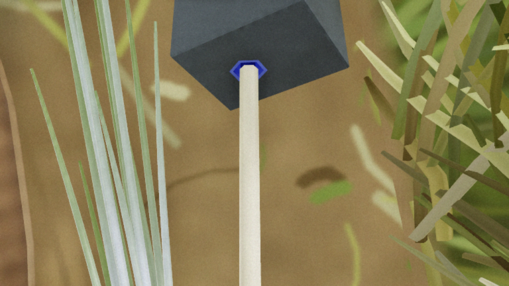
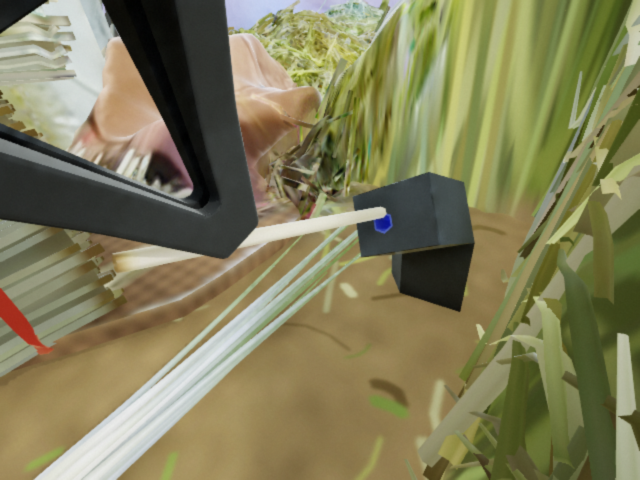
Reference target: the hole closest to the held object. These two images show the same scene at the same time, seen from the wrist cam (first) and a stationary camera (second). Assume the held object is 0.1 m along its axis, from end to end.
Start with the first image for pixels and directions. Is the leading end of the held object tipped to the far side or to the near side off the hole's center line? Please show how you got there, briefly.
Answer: If it were straight, the held object would be seen about 50° from end-on
It's seen about 60° from end-on
Its back end leans 60 - 50 = 10° to the far side, so its leading end points to the near side
Final answer: near side
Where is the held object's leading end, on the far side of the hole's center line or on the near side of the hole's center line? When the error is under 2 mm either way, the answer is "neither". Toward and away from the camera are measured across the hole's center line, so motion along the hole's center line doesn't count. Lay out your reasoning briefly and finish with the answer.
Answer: The first image: leading end at x=248, y=69, hole at x=248, y=70
The second image: leading end at x=382, y=212, hole at x=382, y=222
Let g be the gap along the axis, d the offset away from the first image's camera, and s the offset to the right in the first image
s ≈ 0.1 mm
In the first image it looks -0.4 mm out along the axis: 0.77 g + 0.63 d = -0.4
In the second image it looks -4.4 mm across the axis (down is positive): 0.96 d + 0.29 s = -4.4
Solving: g = 3.3 mm, d = -4.6 mm
Final answer: near side
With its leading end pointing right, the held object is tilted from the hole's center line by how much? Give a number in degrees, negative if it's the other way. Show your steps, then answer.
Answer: Leading end at x=248, y=69
50 mm back along its center line: x=249, y=263
If it were straight, that would be at x=252, y=253
The difference has a component of 3.2 px left
At about 4.58 px/mm, that's 3.2 / 4.58 = 0.7 mm
Its back end leans asin(0.7 / 50) = 1° that way, so its leading end points right
Final answer: 1
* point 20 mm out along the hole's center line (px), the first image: x=249, y=132
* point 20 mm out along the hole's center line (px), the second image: x=354, y=221
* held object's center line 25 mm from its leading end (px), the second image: x=341, y=219
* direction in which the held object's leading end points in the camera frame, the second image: [0.73, -0.17, 0.66]
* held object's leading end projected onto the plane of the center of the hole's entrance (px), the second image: x=386, y=212
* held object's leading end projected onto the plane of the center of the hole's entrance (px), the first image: x=248, y=59
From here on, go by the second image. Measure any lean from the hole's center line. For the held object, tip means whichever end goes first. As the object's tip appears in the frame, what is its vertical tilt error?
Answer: Tip tilted up
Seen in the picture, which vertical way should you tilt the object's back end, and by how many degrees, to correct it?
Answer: Up, 9°
